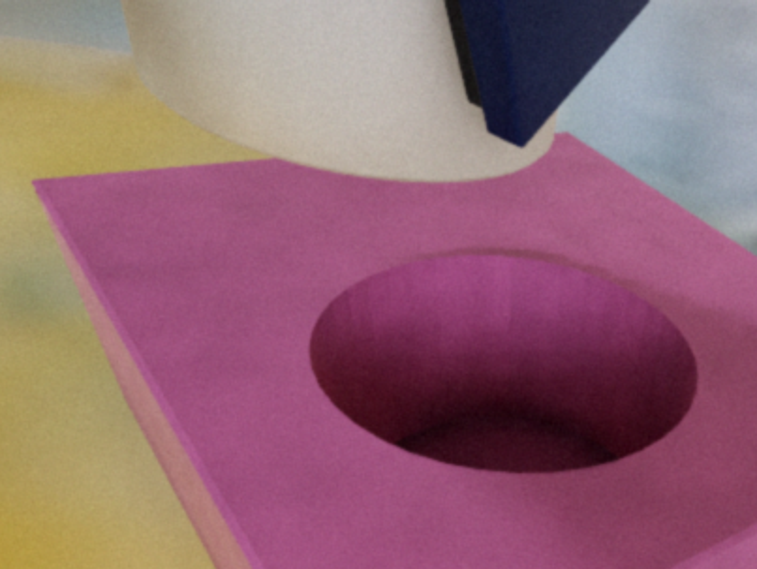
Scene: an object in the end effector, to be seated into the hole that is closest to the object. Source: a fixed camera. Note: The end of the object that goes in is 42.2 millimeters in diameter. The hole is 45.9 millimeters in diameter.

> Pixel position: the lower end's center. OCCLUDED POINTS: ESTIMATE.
(363, 99)
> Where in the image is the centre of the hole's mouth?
(513, 346)
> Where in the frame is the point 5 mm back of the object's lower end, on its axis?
(362, 47)
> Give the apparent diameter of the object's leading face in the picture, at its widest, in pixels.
421 px
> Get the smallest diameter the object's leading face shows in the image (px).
138 px
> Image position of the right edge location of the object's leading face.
(551, 135)
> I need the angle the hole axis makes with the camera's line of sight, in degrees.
58 deg
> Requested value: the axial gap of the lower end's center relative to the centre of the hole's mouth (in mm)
20 mm
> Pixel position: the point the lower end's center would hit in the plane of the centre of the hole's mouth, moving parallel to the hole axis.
(381, 272)
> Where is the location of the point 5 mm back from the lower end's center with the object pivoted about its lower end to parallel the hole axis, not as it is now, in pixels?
(358, 46)
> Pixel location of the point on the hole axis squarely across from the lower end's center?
(521, 172)
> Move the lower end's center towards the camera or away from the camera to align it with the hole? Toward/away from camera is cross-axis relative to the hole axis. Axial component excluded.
towards
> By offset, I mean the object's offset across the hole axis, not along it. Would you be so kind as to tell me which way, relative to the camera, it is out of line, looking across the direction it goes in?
Away from the camera
